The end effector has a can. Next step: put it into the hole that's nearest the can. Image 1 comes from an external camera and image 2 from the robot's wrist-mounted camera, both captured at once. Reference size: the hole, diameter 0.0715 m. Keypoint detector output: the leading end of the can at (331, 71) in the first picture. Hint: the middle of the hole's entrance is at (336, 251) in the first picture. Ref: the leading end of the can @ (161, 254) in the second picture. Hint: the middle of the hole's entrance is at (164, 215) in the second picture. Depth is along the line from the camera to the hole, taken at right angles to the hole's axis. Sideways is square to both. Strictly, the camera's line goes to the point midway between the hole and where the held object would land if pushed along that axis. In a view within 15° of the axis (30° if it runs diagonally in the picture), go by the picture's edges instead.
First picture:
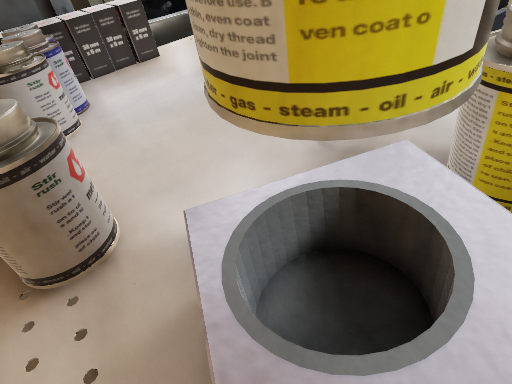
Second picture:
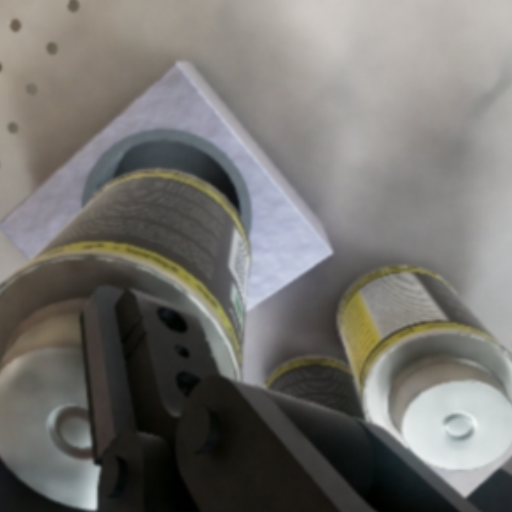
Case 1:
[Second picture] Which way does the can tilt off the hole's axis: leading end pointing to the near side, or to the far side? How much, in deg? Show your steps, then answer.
Leading end at (161, 254)
50 mm back along its center line: (130, 320)
If it were straight, that would be at (132, 312)
The difference has a component of 8.5 px to the far side
At about 3.12 px/mm, that's 8.5 / 3.12 = 2.7 mm
Its back end leans asin(2.7 / 50) = 3° that way, so its leading end points to the near side
Answer: Near side, 3°
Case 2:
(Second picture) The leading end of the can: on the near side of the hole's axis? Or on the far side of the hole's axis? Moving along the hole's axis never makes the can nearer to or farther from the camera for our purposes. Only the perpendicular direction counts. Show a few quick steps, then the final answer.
The second picture: leading end at (161, 254), hole at (164, 215)
The first picture: leading end at (331, 71), hole at (336, 251)
Let g be the gap along the axis, d the offset away from the second picture's camera, and s the offset to the right in the second picture
s ≈ 6.6 mm
In the second picture it looks 13.1 mm out along the axis: 0.3 g + 0.95 d - 0.04 s = 13.1
In the first picture it looks 45.5 mm out along the axis: 0.65 g - 0.52 d + 0.55 s = 45.5
Solving: g = 60.4 mm, d = -5.0 mm
Answer: Near side
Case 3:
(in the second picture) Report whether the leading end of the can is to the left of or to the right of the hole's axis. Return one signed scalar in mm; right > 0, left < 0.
6.6
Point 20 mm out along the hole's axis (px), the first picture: (334, 209)
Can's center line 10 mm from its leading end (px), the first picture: (331, 29)
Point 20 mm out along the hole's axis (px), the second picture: (157, 227)
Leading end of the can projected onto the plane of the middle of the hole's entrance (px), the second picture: (181, 213)
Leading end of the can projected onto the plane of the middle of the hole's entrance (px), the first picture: (337, 233)
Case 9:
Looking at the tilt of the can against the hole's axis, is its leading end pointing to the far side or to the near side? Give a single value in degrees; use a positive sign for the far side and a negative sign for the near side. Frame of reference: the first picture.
2
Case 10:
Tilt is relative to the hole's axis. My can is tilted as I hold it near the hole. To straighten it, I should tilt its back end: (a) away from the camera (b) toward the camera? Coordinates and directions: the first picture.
a
